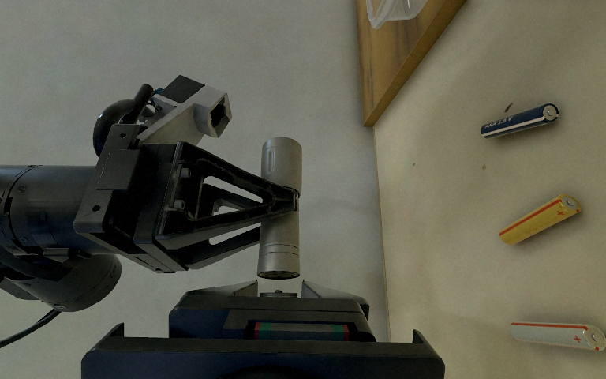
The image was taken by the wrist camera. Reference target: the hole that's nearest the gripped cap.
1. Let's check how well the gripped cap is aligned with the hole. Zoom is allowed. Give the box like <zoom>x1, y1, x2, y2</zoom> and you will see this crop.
<zoom>240, 230, 340, 330</zoom>
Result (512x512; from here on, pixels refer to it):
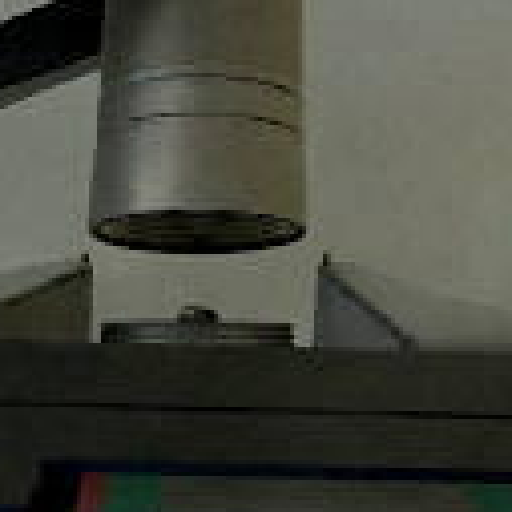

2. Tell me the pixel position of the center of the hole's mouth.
x=198, y=233

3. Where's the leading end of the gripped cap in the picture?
x=198, y=305

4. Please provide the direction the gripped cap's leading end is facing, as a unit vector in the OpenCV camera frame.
[0.00, -0.93, 0.38]

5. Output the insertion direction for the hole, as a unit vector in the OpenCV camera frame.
[-0.01, -0.87, 0.49]

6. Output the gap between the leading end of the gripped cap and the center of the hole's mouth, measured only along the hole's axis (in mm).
7.2 mm

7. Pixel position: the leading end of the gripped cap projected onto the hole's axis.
x=197, y=296

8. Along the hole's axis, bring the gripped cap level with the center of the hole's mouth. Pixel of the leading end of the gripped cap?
x=200, y=245

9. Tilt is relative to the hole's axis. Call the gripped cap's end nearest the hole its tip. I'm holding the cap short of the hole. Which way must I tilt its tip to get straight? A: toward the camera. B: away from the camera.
B

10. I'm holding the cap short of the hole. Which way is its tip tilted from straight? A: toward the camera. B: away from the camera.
A

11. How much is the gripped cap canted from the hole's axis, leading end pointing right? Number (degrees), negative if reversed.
1

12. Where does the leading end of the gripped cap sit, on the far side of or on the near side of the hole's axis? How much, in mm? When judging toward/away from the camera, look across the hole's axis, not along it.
Can't tell exactly from this view: probably between 0.0 mm and 10.0 mm to the far side. I'd look again from closer, or from another side.

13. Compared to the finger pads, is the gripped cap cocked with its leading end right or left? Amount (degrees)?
Hard to tell from this view: somewhere between 7 degrees left and 22 degrees right. I'd look again from closer, or from another side.
